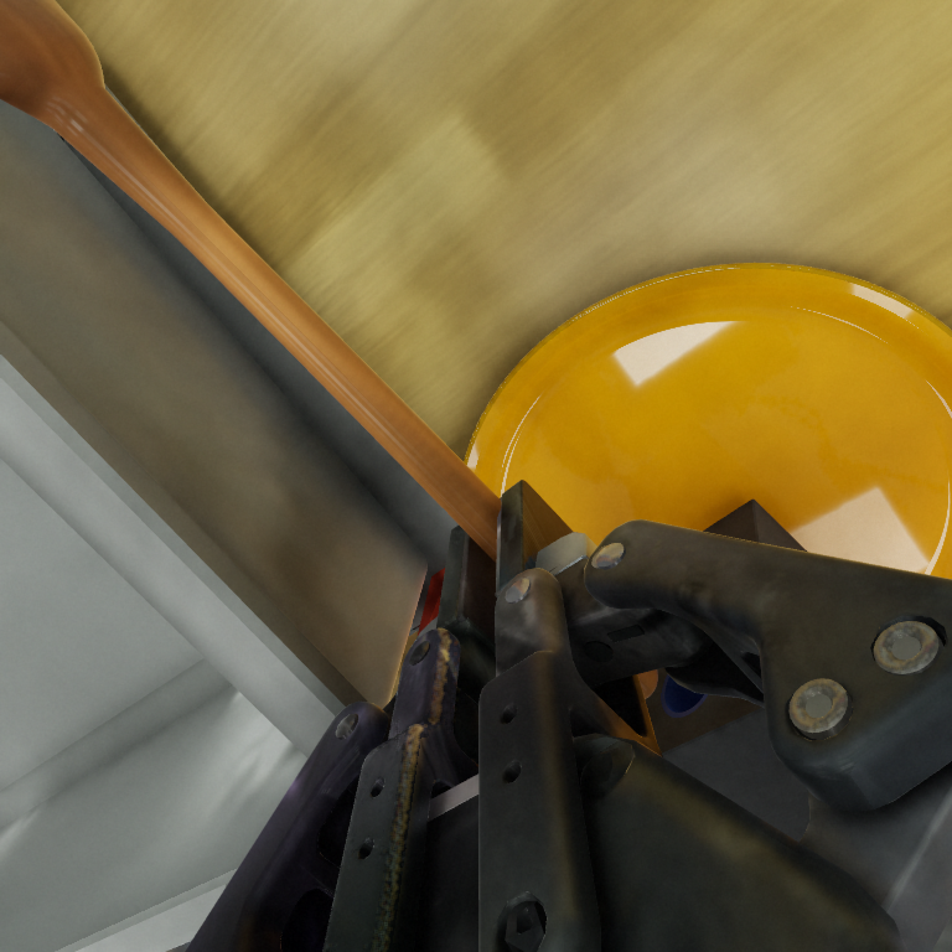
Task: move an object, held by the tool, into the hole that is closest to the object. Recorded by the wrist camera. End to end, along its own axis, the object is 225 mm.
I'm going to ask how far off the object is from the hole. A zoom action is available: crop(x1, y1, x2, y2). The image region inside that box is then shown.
crop(520, 580, 760, 820)
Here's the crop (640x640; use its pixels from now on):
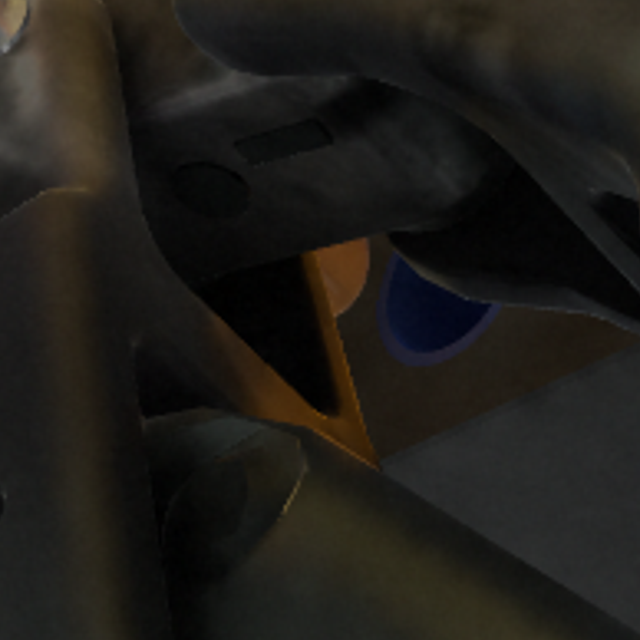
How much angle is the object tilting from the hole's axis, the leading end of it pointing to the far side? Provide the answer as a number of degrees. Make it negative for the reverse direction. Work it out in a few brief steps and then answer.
Leading end at (343, 282)
10 mm back along its center line: (281, 220)
If it were straight, that would be at (269, 217)
The difference has a component of 9.1 px to the near side
At about 5.35 px/mm, that's 9.1 / 5.35 = 1.7 mm
Its back end leans asin(1.7 / 10) = 10° that way, so its leading end points to the far side
Final answer: 10
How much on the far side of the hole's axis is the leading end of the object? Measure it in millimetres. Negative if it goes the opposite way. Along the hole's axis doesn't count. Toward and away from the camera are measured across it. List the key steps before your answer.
Leading end at (343, 282), hole at (447, 272)
Gap along the axis ≈ 14.6 mm
Pushed straight in, it lands at (449, 375)
Its miss has a component of 68.5 px to the near side
Scale that way ≈ 6.08 px/mm
Offset = 68.5 / 6.08 = 11.3 mm
Final answer: -11.3
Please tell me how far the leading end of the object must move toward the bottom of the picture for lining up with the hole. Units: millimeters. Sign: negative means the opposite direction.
-7.5
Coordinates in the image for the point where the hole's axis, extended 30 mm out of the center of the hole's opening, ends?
(240, 87)
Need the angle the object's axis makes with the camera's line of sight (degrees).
50°
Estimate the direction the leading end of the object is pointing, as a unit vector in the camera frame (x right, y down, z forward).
[0.65, 0.68, 0.34]
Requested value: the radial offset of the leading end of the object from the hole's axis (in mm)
13.5 mm
